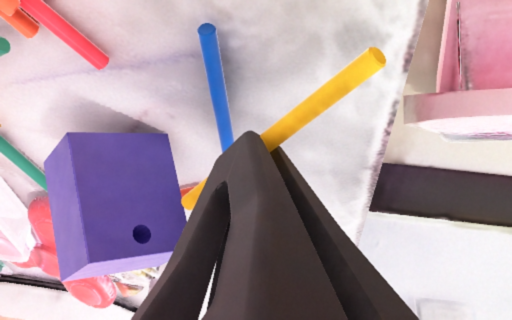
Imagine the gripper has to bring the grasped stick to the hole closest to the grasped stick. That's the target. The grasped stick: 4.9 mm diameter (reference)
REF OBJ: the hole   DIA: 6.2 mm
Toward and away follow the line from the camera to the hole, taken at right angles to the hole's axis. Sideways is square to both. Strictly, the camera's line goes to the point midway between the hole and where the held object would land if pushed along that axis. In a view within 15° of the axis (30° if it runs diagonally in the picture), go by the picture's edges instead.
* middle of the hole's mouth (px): [141, 234]
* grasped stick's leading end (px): [187, 203]
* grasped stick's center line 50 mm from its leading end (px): [297, 118]
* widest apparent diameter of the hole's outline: 20 px
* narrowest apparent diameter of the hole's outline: 18 px
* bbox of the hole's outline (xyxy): [132, 224, 150, 243]
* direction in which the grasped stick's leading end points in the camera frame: [-0.59, 0.44, 0.68]
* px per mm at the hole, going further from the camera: 2.9
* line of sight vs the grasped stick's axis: 38.6°
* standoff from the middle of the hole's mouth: 18.6 mm
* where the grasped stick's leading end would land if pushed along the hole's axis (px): [159, 221]

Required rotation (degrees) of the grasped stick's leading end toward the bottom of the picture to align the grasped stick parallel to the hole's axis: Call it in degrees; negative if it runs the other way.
-3.1

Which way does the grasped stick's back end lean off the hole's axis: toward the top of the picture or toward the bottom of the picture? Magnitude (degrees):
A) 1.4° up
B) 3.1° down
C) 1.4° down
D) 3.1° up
D

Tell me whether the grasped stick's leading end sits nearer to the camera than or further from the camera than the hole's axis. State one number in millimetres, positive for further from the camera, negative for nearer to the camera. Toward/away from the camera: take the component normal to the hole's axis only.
+7.5

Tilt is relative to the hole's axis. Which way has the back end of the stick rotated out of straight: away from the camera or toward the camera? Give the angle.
Away from the camera, 3.8°

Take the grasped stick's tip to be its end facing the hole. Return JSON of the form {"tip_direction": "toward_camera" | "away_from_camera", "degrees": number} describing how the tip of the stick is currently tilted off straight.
{"tip_direction": "toward_camera", "degrees": 3.8}
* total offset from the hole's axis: 7.5 mm
